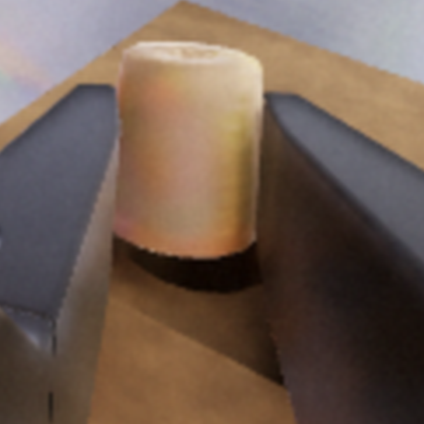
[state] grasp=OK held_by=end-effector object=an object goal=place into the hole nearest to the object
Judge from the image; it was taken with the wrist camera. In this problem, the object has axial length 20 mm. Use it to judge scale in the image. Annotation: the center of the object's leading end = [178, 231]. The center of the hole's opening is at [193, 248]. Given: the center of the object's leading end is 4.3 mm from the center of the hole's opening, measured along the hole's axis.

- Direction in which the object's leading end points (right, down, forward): [-0.06, 0.98, 0.17]
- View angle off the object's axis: 65°
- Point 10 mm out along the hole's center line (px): [203, 173]
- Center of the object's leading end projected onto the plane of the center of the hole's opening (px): [174, 263]

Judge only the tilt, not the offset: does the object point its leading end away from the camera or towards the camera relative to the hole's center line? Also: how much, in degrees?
Towards, 14°

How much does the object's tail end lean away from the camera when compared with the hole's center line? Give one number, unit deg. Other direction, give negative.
14

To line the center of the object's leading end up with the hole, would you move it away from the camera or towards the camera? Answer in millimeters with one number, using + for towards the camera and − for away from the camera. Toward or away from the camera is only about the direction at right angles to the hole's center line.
-2.9

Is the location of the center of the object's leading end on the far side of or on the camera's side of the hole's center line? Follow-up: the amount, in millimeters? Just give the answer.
Camera's side, 2.9 mm
